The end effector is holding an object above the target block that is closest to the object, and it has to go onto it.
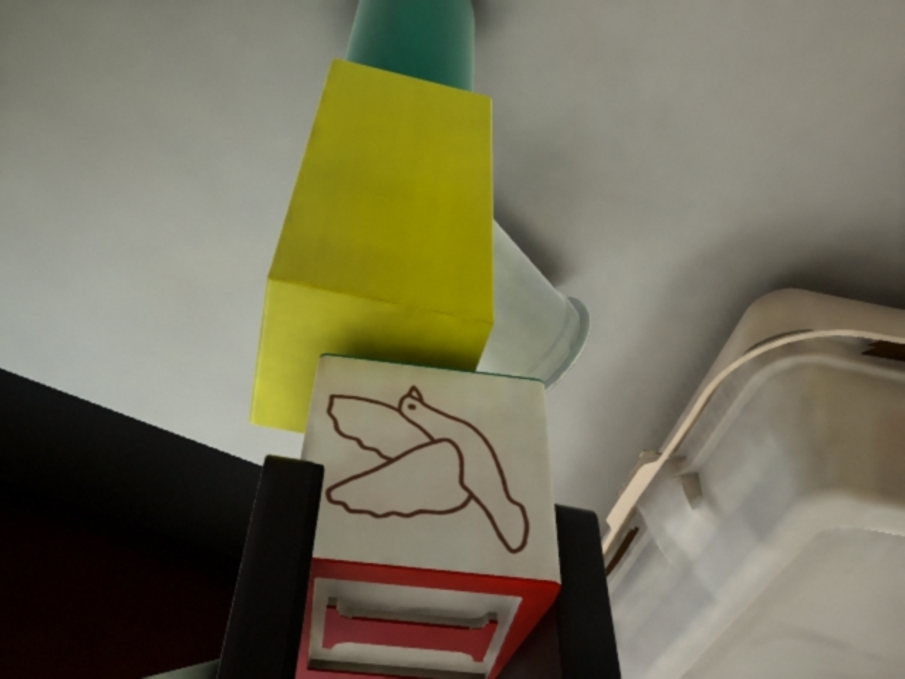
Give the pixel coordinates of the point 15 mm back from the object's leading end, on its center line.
(414, 527)
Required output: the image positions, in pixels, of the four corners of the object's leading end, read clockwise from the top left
(319, 351), (546, 379), (501, 507), (310, 487)
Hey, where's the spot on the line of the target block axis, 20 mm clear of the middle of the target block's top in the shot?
(347, 500)
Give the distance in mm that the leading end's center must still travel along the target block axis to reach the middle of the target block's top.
2.5 mm
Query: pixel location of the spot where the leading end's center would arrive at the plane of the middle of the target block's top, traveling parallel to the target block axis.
(420, 423)
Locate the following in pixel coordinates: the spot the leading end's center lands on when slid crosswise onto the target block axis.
(361, 391)
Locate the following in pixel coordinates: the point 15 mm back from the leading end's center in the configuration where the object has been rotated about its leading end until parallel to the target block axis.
(413, 527)
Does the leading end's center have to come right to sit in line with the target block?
no
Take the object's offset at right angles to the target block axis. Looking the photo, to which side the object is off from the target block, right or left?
Right
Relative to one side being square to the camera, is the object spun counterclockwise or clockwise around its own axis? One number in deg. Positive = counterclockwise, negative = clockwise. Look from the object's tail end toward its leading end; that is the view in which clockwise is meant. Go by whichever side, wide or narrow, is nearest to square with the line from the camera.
-5.2
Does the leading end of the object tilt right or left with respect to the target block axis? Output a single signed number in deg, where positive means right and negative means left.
-0.2
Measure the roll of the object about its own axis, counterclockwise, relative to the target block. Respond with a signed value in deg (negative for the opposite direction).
5.3
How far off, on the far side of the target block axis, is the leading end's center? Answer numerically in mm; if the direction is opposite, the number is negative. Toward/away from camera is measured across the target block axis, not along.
8.4
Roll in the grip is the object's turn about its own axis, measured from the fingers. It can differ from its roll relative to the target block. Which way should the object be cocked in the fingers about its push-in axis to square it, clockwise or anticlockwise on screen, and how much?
clockwise, 7.4°
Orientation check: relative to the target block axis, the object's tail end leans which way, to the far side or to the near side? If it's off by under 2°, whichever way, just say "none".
none
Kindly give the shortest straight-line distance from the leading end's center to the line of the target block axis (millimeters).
12.0
